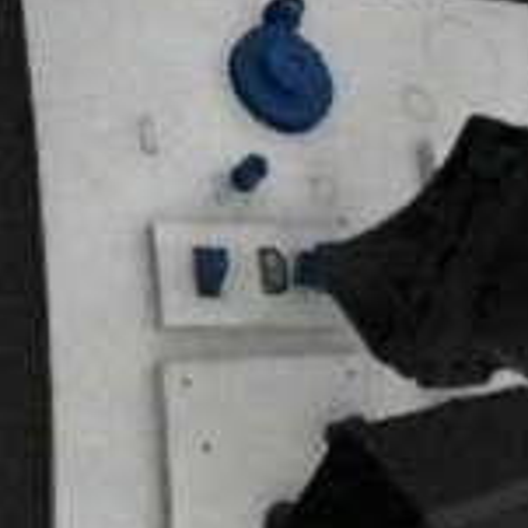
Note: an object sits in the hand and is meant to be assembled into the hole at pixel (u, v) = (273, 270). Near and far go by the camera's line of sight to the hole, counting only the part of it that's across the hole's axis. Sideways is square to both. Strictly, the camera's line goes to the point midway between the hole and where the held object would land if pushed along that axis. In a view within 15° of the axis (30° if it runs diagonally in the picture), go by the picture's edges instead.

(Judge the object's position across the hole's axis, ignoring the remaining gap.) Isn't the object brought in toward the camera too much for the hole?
No
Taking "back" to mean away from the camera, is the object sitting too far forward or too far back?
too far back
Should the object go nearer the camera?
Yes
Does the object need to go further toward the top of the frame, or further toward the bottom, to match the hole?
Further toward the top
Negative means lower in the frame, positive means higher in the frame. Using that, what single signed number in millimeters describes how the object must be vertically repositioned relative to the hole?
+7.3 mm
